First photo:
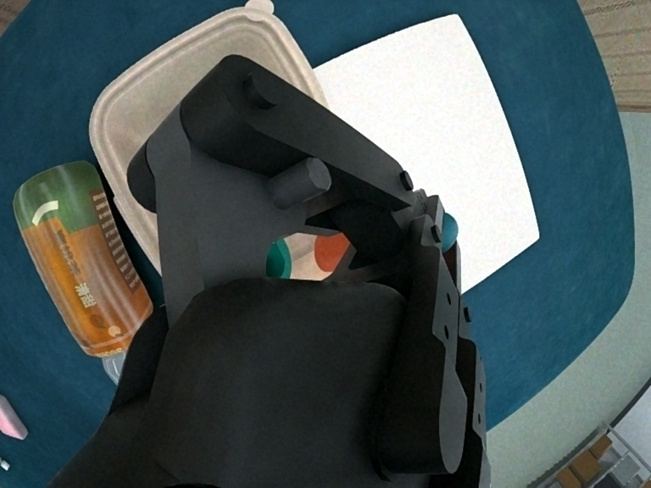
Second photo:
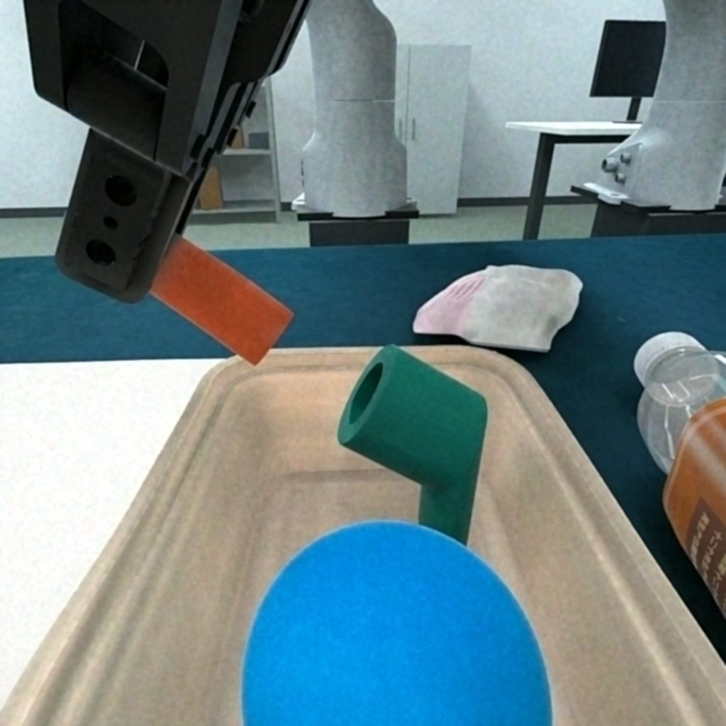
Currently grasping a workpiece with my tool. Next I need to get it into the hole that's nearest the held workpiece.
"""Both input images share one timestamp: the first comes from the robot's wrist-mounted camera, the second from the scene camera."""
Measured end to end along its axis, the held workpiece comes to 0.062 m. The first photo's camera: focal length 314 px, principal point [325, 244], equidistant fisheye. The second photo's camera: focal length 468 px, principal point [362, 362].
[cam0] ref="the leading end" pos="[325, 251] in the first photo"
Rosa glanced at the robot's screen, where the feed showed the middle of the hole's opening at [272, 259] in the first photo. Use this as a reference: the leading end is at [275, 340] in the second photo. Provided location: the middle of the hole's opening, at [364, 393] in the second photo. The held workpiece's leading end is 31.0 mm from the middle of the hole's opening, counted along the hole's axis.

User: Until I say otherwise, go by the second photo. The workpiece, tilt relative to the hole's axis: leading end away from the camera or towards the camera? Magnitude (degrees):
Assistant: Away, 1°
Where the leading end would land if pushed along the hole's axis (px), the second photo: [366, 388]
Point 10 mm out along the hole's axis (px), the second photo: [336, 377]
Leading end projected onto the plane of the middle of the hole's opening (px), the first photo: [273, 262]
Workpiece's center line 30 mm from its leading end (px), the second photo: [185, 278]
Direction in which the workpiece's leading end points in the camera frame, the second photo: [0.80, 0.56, 0.22]
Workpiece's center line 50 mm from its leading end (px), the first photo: [431, 239]
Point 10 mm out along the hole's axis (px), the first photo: [287, 256]
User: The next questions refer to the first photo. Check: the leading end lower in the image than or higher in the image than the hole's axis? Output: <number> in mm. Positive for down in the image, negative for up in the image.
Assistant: 1.7
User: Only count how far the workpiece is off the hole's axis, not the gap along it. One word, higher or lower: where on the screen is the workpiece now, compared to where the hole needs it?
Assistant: lower
